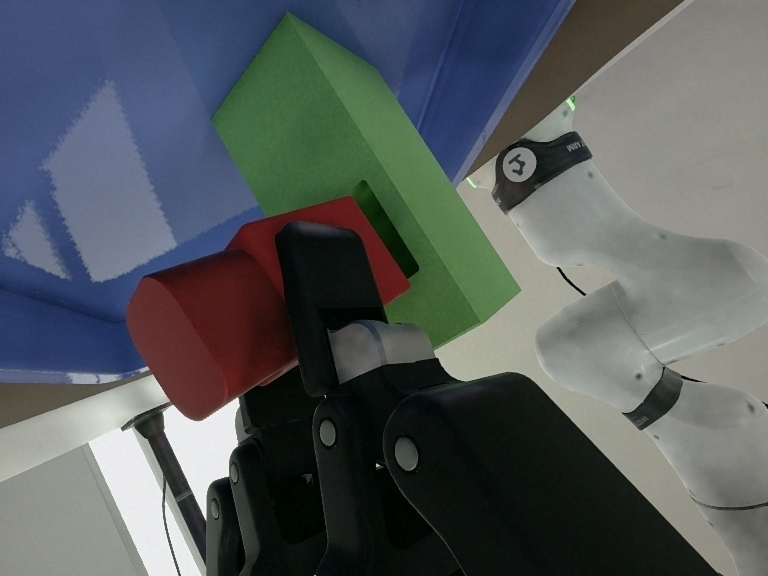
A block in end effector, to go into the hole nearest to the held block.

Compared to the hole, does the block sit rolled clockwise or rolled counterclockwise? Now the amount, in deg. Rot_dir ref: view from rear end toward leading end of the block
1 deg clockwise
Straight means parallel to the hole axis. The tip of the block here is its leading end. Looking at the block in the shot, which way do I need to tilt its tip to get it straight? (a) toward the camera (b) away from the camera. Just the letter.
b
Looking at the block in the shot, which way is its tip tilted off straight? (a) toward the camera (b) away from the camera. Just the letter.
a
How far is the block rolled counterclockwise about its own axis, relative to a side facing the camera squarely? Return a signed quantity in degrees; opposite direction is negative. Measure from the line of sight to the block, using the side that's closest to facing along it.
+10
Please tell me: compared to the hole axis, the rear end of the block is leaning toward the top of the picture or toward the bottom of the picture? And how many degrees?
10 deg down
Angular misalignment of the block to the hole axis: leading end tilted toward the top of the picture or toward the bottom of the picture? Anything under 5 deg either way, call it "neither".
up
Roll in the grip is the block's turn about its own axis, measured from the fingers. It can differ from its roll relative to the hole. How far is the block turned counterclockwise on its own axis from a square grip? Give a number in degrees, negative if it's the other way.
-1
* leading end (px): (349, 266)
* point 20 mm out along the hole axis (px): (315, 258)
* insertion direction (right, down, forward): [0.48, -0.15, 0.86]
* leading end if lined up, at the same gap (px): (344, 254)
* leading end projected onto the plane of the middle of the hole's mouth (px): (359, 264)
